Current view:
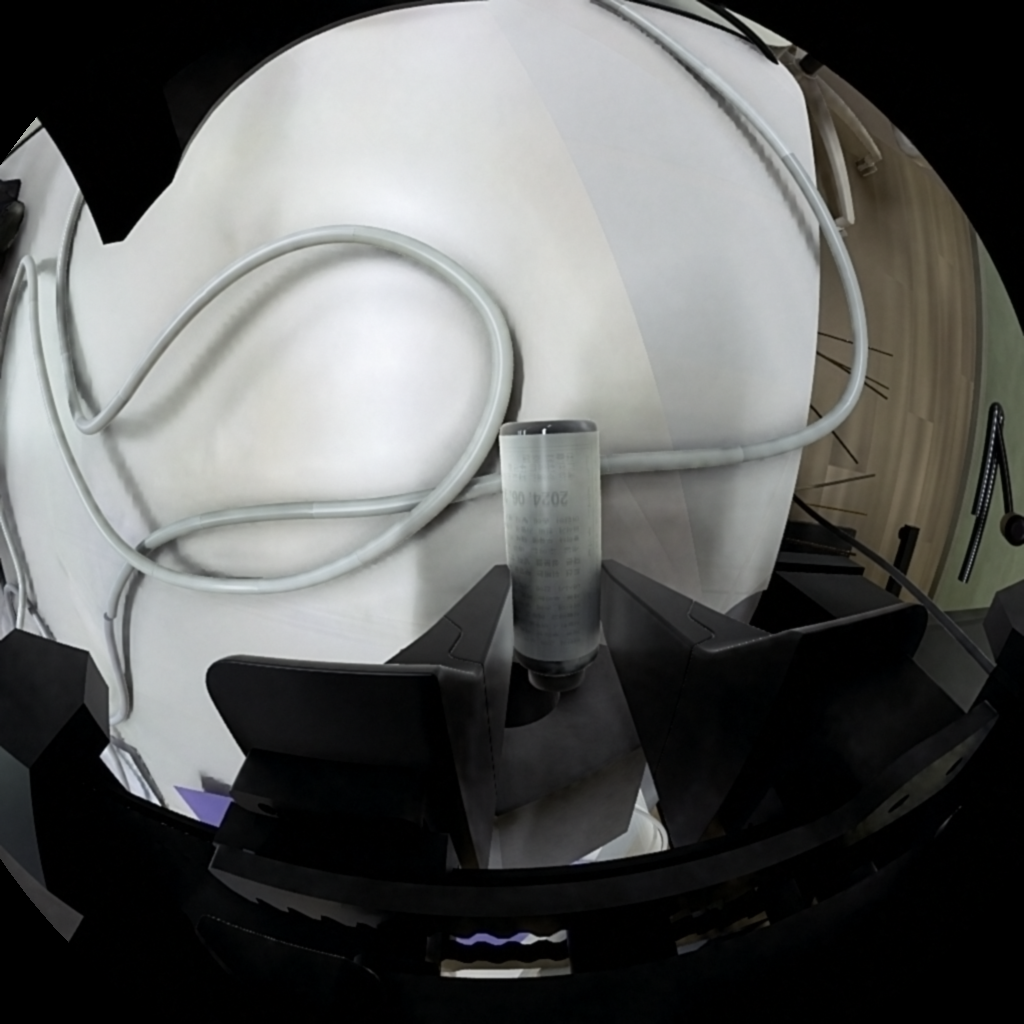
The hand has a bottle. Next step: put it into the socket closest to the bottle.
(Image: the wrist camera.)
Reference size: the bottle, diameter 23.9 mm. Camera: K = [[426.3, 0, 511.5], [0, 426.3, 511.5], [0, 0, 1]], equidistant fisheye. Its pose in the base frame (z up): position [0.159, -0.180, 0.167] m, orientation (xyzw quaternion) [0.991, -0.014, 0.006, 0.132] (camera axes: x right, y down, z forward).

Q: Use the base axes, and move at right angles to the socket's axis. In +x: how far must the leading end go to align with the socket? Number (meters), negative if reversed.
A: -0.0144

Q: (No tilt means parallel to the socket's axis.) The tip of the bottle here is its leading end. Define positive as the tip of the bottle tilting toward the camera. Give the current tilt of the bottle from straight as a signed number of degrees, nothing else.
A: 3.5

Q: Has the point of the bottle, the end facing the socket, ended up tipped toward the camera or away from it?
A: Toward the camera

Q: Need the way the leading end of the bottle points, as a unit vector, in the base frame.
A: [0.03, -1.00, 0.06]

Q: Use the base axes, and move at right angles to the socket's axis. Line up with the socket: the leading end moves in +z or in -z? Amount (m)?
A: +z, 0.0038 m

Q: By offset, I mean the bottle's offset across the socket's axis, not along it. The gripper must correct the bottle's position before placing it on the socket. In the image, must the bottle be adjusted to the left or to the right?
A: To the left

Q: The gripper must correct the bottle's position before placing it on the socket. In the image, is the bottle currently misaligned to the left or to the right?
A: To the right

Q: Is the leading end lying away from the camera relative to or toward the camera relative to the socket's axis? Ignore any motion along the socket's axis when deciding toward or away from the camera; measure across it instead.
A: Away

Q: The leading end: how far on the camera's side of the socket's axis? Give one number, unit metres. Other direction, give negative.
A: -0.0045

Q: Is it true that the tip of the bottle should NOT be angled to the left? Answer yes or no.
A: no

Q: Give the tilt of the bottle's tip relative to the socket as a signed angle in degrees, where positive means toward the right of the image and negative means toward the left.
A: +2.0°

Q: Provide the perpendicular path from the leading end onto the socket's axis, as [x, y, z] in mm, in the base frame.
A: [-14.4, 0.0, 3.8]

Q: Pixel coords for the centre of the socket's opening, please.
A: (506, 692)

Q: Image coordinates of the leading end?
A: (556, 675)

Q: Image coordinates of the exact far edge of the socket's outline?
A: (508, 662)

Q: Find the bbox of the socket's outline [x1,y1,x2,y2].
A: [453, 662, 559, 728]

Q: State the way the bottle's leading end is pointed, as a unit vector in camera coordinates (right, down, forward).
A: [0.06, 0.98, 0.20]

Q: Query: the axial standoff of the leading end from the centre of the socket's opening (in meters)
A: 0.0022 m

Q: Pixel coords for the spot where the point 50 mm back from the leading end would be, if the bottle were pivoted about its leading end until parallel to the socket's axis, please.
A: (559, 505)

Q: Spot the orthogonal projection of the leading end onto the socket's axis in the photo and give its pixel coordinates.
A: (506, 686)

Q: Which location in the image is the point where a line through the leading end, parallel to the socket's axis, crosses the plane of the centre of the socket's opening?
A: (556, 681)

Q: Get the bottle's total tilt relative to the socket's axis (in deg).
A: 4.0°
